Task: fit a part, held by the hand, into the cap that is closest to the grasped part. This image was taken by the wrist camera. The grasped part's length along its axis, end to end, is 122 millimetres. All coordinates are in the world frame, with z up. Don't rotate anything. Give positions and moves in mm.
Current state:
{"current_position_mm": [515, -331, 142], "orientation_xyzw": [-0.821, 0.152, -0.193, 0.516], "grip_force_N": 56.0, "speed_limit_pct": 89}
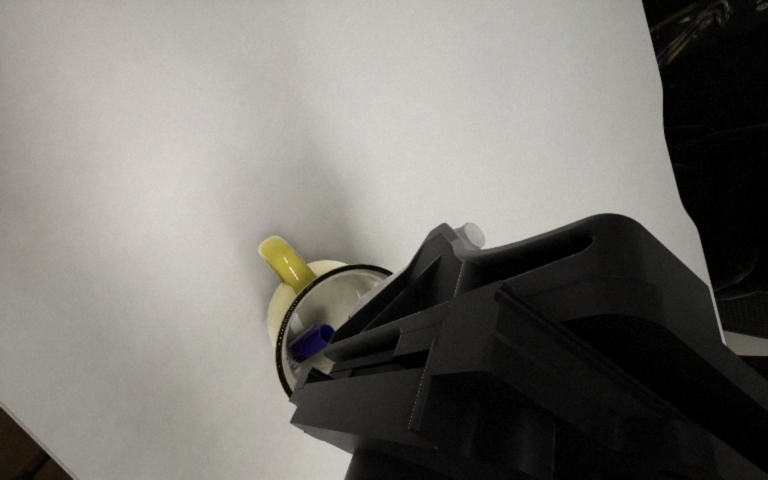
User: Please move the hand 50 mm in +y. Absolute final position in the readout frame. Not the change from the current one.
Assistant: [515, -281, 142]
